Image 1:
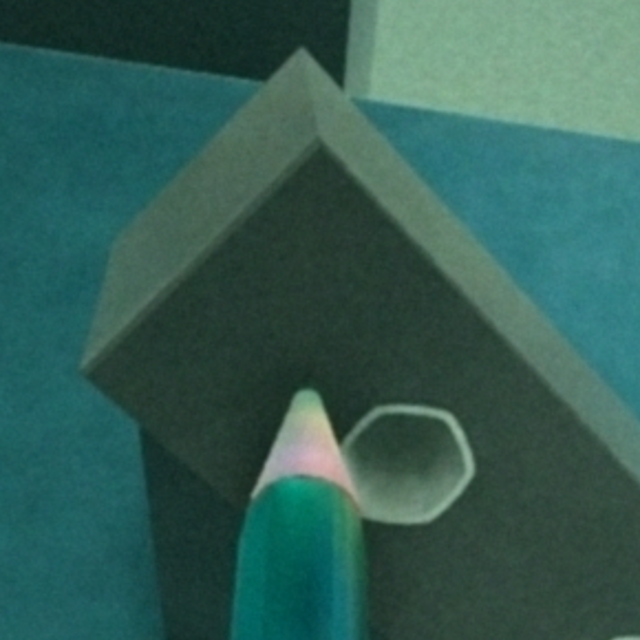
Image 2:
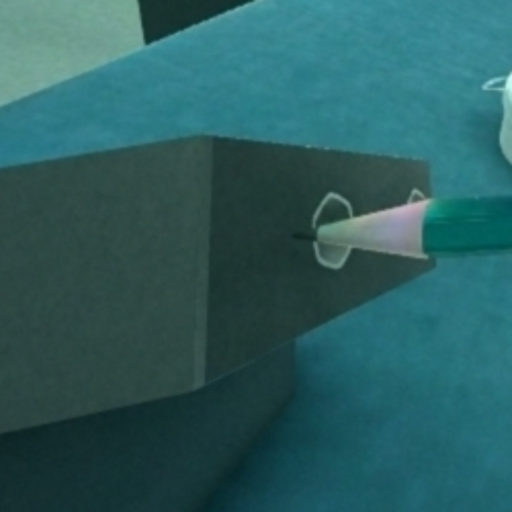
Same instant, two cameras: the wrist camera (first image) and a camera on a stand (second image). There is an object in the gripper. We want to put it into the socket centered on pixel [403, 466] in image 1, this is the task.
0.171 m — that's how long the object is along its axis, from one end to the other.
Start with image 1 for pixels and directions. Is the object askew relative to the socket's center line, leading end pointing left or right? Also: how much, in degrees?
right, 5 degrees
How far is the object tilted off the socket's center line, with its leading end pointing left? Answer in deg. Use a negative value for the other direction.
-5
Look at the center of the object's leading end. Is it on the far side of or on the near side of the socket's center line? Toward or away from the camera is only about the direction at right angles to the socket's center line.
near side
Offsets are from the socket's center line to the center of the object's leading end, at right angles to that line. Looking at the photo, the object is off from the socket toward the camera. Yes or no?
Yes
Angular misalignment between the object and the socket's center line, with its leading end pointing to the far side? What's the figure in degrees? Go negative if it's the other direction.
-8
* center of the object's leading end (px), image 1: [307, 376]
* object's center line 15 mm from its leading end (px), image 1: [303, 515]
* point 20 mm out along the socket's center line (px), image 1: [439, 627]
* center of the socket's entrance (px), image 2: [334, 230]
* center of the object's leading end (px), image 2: [293, 235]
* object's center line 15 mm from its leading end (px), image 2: [425, 228]
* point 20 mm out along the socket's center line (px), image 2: [478, 202]
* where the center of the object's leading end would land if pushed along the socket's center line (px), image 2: [283, 237]
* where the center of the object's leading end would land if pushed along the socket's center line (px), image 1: [306, 369]
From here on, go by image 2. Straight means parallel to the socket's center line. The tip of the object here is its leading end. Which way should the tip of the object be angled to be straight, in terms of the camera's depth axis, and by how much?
Away from the camera, 4°
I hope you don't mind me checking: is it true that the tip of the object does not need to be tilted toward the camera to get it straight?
Yes
